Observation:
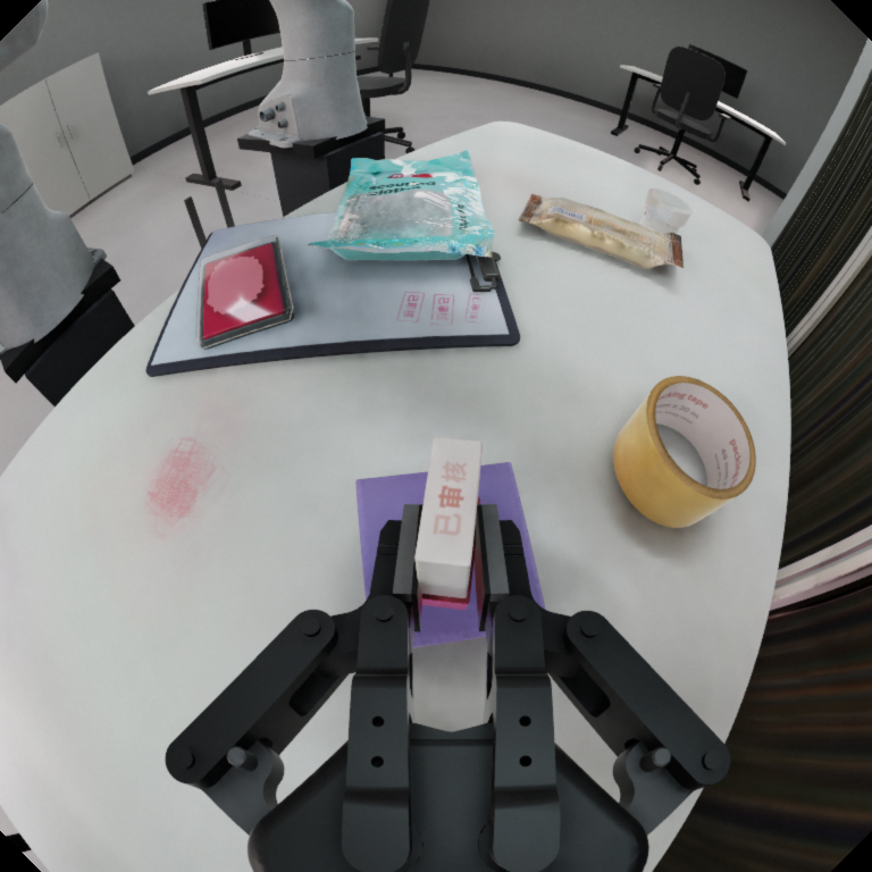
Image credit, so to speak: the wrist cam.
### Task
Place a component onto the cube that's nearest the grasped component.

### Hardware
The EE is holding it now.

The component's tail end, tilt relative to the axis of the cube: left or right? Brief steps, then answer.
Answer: Leading end at (448, 558)
50 mm back along its center line: (450, 515)
If it were straight, that would be at (463, 516)
The difference has a component of 12.8 px left
At about 3.83 px/mm, that's 12.8 / 3.83 = 3.3 mm
Its tail end leans asin(3.3 / 50) = 4° that way, so its leading end points right
Answer: Left

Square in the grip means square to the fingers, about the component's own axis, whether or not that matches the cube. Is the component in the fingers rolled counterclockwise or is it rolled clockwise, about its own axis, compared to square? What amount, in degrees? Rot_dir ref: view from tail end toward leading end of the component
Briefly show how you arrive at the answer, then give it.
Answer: Across its leading end, its midline runs from (425, 556) to (471, 561)
Square in the fingers, that would run from (425, 558) to (471, 558)
So it's rolled about 7° clockwise
Answer: Clockwise, 7°

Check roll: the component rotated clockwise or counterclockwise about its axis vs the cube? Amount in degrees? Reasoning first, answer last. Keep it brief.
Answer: Across its leading end, its midline runs from (425, 556) to (471, 561)
Matched to the cube, that would run from (425, 562) to (471, 555)
So it's rolled about 16° clockwise
Answer: Clockwise, 16°

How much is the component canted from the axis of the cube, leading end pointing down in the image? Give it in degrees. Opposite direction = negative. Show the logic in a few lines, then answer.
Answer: Leading end at (448, 558)
50 mm back along its center line: (450, 515)
If it were straight, that would be at (463, 516)
The difference has a component of 0.5 px up in the image
At about 3.62 px/mm, that's 0.5 / 3.62 = 0.1 mm
Its tail end leans asin(0.1 / 50) = 0° that way
Answer: 0

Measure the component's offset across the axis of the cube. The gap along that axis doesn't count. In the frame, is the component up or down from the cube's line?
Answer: It's down from the line in the frame.

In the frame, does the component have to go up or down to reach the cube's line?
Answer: It has to go up in the frame.
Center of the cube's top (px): (448, 550)
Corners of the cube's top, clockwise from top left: (354, 478), (511, 460), (549, 622), (371, 651)
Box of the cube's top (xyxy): [354, 460, 549, 651]
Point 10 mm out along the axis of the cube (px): (450, 544)

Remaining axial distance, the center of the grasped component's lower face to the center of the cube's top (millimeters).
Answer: Unclear from nearly end-on: probably 0 to 10 mm. A side view would settle it.
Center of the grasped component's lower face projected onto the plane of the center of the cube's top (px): (447, 560)
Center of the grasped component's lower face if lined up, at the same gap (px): (448, 548)
